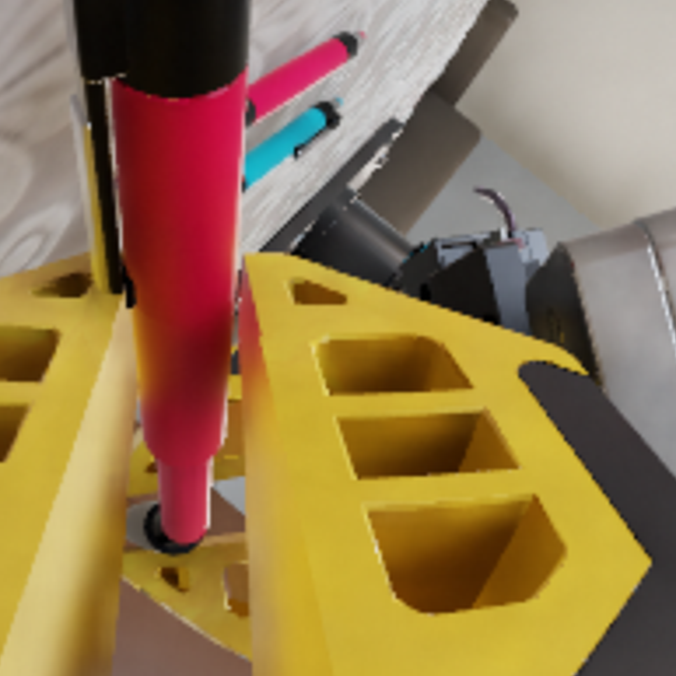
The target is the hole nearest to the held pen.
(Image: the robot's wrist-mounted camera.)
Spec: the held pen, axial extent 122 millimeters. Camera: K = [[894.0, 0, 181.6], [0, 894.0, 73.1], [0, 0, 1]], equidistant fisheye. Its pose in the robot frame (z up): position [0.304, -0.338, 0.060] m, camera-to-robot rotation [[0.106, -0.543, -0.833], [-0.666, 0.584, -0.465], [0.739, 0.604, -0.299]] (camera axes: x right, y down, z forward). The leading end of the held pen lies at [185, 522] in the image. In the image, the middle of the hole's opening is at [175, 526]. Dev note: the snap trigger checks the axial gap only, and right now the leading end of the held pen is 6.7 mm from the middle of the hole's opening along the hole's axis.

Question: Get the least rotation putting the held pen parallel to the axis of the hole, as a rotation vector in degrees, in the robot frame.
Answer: [-1, -22, 7]
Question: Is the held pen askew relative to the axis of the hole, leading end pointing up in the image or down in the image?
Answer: down
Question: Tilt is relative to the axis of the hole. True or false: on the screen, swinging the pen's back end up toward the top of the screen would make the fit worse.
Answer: True
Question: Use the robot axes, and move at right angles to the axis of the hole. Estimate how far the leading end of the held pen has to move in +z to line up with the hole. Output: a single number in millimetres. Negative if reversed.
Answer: 0.2
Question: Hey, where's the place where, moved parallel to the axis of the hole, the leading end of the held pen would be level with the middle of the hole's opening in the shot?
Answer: [177, 522]
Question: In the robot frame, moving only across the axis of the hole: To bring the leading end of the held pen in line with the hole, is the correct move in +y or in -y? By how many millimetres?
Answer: 0.7 mm +y
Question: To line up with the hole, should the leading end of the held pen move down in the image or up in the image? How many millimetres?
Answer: 0.7 mm down
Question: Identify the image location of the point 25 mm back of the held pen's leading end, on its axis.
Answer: [184, 462]
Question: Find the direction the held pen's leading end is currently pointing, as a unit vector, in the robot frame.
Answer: [-0.96, 0.13, 0.26]
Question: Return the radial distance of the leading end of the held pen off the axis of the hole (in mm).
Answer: 0.8
